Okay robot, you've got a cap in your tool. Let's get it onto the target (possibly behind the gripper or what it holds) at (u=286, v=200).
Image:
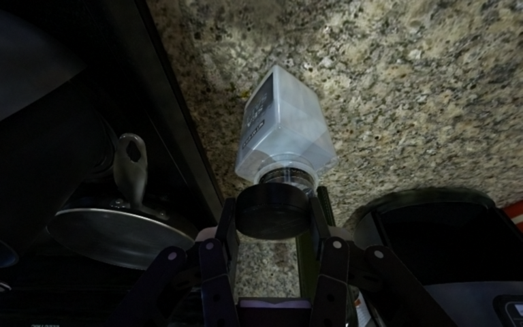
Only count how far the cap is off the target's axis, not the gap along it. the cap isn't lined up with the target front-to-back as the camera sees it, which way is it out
forward, toward the camera

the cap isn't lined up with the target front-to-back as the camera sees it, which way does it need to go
back, away from the camera

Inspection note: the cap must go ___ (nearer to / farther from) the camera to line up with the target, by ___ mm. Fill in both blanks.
Farther from, 7 mm

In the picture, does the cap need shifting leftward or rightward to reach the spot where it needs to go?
It needs shifting rightward.

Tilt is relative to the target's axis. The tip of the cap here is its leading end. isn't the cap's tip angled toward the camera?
yes

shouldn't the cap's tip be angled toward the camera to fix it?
no
